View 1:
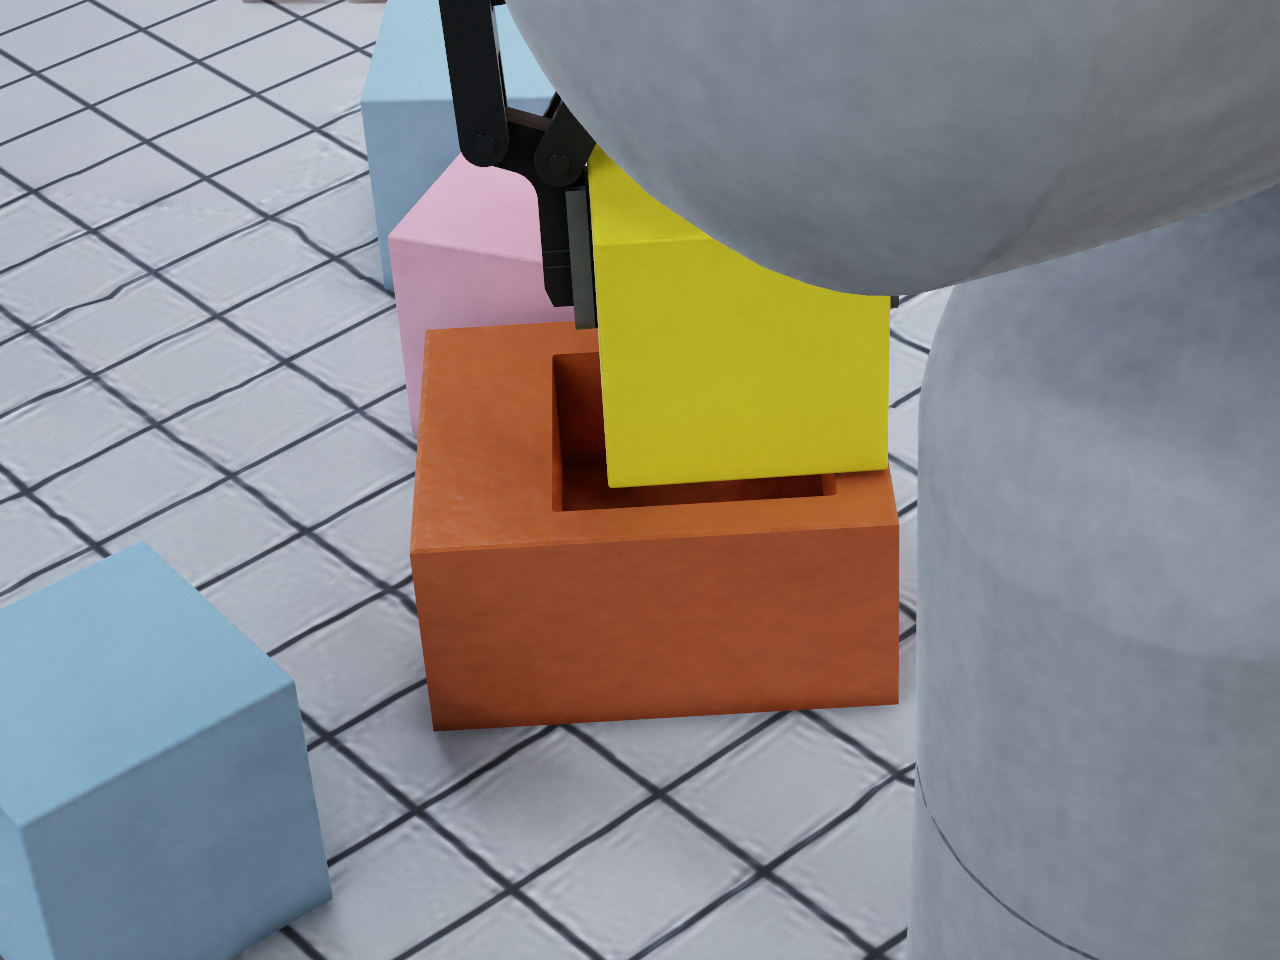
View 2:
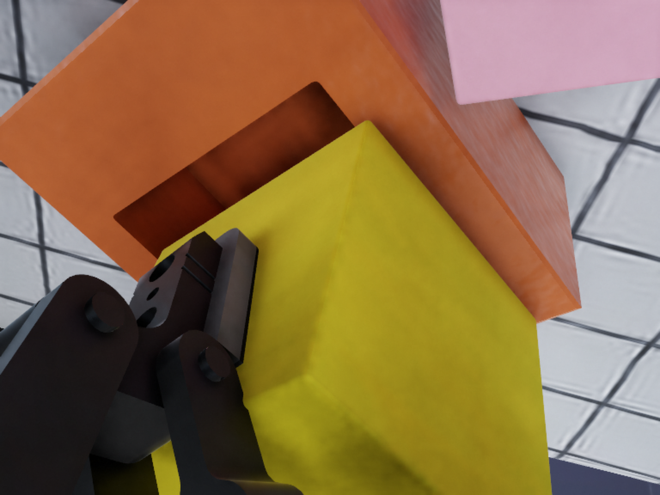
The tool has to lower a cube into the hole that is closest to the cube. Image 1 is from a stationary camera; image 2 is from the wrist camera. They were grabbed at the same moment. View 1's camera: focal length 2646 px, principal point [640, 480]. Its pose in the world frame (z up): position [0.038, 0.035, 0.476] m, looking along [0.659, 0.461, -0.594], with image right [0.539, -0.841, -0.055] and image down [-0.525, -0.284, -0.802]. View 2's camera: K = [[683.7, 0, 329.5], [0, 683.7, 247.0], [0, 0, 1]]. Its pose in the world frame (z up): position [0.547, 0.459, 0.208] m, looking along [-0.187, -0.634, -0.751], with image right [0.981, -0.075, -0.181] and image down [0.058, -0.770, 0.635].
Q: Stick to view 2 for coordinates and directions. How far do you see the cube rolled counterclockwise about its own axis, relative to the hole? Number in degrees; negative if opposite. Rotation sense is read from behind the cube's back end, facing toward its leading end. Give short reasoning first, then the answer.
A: Across its leading end, its midline runs from [254, 189] to [424, 363]
Matched to the hole, that would run from [256, 188] to [421, 364]
So it's rolled about 1° counterclockwise
Answer: 1
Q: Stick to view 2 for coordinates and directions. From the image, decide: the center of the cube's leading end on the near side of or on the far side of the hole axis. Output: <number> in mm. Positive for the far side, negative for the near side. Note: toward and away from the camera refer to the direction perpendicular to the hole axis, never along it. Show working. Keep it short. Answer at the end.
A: View 2: leading end at [346, 283], hole at [298, 256]
View 1: leading end at [737, 402], hole at [689, 421]
Let g be the gap along the axis, d the offset away from view 2's camera, and s the offset to the right in view 2
s ≈ 13.9 mm
In view 2 it looks 2.8 mm out along the axis: 0.68 g + 0.73 d - 0.04 s = 2.8
In view 1 it looks 4.3 mm out along the axis: 0.82 g - 0.44 d + 0.37 s = 4.3
Solving: g = 1.0 mm, d = 3.7 mm
Answer: 3.7
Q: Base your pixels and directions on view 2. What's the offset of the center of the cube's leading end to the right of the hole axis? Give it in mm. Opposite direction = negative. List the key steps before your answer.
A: Leading end at [346, 283], hole at [298, 256]
Gap along the axis ≈ 1.0 mm
Pushed straight in, it lands at [346, 281]
Its miss has a component of 53.5 px right
Scale that way ≈ 3.86 px/mm
Offset = 53.5 / 3.86 = 13.9 mm
Answer: 13.9
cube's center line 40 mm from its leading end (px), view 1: [733, 272]
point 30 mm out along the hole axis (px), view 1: [683, 325]
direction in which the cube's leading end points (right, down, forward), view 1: [0.05, 0.81, 0.59]
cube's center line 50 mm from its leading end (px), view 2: [309, 448]
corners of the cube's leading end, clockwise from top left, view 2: [161, 249], [369, 115], [537, 319], [330, 399]
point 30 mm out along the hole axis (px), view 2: [269, 342]
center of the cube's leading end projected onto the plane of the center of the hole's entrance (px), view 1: [737, 405]
